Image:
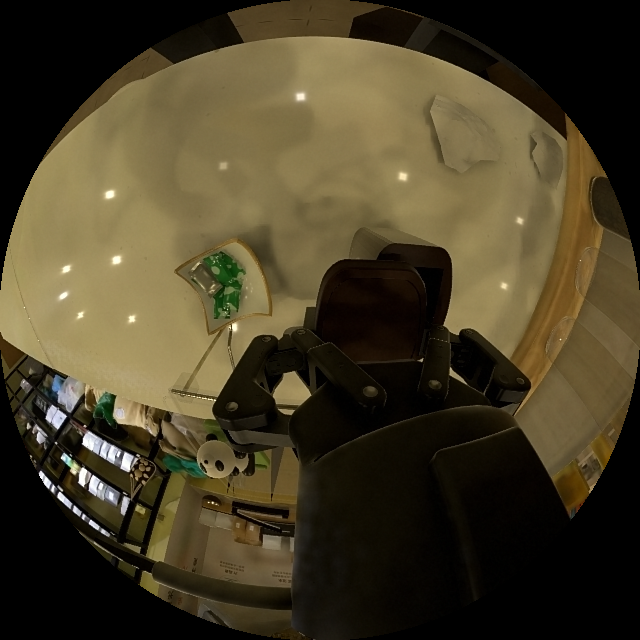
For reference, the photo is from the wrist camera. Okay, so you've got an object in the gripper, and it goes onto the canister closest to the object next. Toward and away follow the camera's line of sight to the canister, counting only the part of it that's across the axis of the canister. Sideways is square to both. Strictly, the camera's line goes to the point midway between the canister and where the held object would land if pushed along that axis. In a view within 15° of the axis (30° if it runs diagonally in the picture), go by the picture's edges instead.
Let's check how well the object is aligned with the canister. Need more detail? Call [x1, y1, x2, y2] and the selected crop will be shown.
[230, 160, 540, 470]
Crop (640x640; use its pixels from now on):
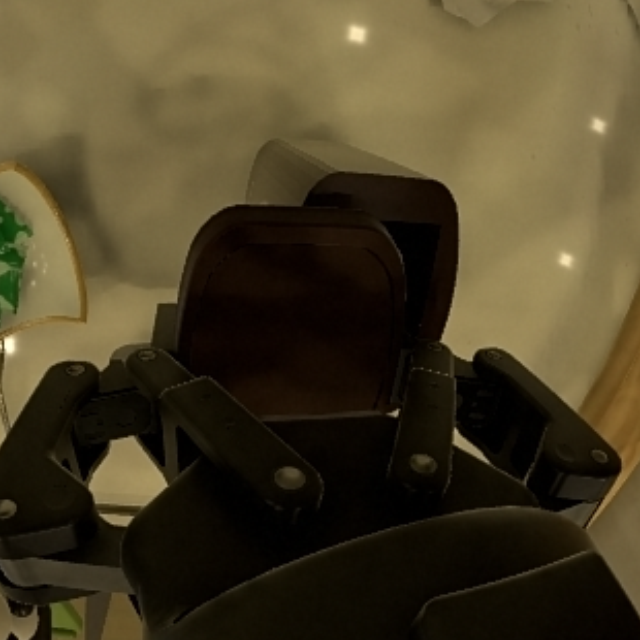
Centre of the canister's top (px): (370, 311)
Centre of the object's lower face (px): (284, 357)
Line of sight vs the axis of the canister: 35°
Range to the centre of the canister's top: 15.7 cm
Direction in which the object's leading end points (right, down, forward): [0.01, -0.49, 0.87]
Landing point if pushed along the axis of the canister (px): (280, 343)
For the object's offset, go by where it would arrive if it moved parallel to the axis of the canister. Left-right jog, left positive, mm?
-32.0 mm
